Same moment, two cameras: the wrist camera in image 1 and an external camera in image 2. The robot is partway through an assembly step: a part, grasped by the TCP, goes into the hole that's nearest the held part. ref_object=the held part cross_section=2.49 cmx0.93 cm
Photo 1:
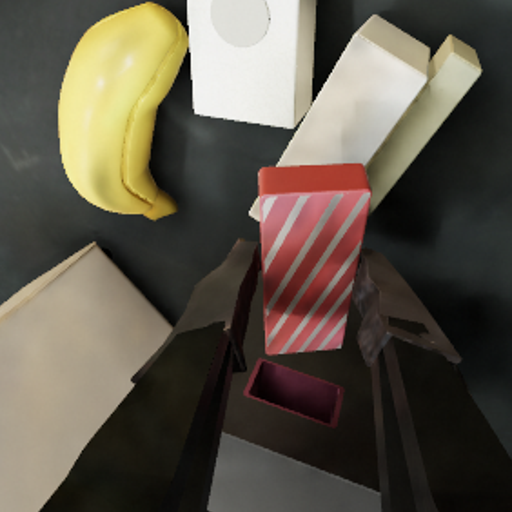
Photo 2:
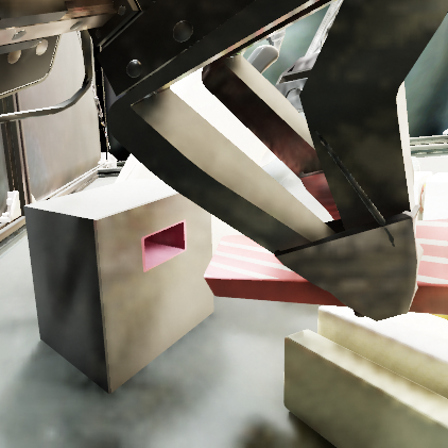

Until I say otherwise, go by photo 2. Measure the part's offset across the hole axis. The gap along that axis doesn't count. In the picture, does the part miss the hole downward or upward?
It misses downward in the picture.
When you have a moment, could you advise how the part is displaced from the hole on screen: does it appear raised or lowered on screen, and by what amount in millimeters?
Lowered, 3.1 mm
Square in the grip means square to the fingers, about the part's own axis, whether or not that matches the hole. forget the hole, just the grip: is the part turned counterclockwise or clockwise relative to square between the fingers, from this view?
counterclockwise
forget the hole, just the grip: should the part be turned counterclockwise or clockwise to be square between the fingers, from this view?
clockwise
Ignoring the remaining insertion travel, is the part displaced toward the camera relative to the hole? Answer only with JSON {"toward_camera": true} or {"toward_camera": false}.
{"toward_camera": false}
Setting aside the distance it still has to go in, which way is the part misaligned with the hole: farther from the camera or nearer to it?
Farther
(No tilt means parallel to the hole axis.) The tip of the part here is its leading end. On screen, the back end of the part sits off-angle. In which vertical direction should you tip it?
Down
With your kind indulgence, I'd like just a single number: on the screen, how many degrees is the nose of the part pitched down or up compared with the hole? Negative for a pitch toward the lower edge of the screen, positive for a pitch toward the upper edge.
-14°
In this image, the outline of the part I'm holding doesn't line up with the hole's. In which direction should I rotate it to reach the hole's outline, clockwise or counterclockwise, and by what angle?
Clockwise, 23°.
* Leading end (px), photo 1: [303, 338]
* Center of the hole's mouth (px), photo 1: [295, 391]
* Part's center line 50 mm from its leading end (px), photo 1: [309, 246]
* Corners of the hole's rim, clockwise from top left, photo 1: [262, 360], [339, 388], [331, 425], [248, 394]
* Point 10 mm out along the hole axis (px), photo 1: [299, 372]
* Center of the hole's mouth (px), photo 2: [165, 244]
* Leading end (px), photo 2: [217, 264]
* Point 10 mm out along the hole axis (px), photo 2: [187, 249]
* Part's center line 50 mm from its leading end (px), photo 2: [419, 263]
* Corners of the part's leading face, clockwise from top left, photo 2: [222, 234], [231, 252], [212, 297], [201, 277]
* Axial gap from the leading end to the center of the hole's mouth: 0.0209 m
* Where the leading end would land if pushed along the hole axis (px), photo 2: [168, 252]
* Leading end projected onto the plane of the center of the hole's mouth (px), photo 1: [294, 379]
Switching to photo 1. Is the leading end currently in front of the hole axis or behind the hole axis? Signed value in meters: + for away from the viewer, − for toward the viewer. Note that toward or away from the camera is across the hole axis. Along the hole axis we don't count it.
0.0042
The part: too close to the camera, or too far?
Too far
